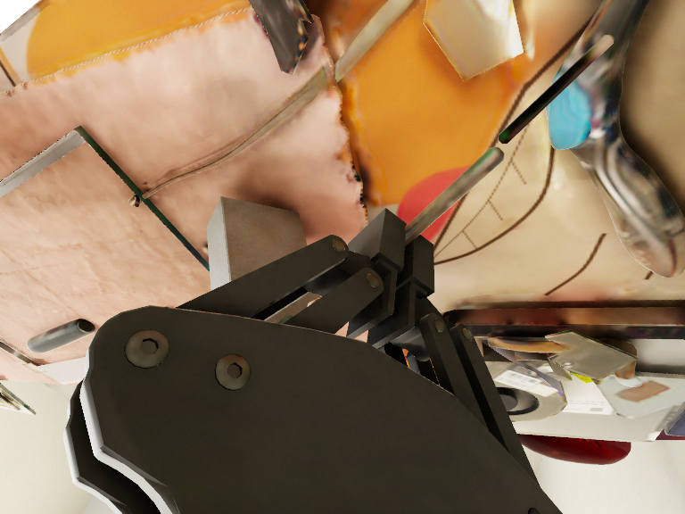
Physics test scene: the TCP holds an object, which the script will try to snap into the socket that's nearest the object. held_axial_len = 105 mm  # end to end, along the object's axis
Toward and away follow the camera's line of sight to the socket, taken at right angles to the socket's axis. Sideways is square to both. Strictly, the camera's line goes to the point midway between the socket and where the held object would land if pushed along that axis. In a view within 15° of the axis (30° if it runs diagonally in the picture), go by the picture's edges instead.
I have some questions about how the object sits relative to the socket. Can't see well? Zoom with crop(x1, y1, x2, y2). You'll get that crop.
crop(250, 280, 360, 390)
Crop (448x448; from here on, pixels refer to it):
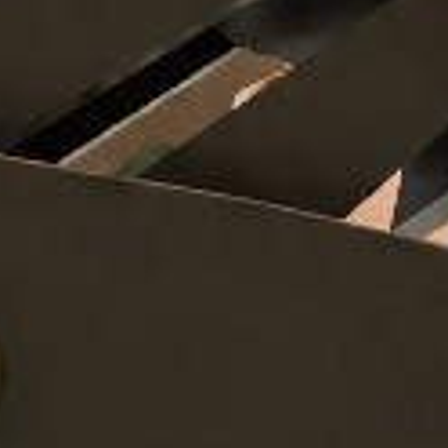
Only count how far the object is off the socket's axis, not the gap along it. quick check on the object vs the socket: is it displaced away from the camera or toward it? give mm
toward the camera, 3.2 mm
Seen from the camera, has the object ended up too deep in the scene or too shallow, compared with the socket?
Too shallow
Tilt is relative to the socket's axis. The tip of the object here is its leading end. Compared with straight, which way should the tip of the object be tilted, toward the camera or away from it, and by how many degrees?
Away from the camera, 7°
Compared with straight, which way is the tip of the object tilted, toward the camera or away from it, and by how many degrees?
Toward the camera, 7°
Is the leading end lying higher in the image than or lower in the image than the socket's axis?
lower
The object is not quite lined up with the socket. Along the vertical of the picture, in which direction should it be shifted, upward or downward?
Upward
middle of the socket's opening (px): (165, 193)
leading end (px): (269, 137)
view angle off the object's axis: 48°
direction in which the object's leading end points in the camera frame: [-0.59, 0.60, 0.54]
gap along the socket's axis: 20.7 mm
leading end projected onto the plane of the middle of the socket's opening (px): (166, 234)
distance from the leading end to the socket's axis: 4.4 mm
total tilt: 7°
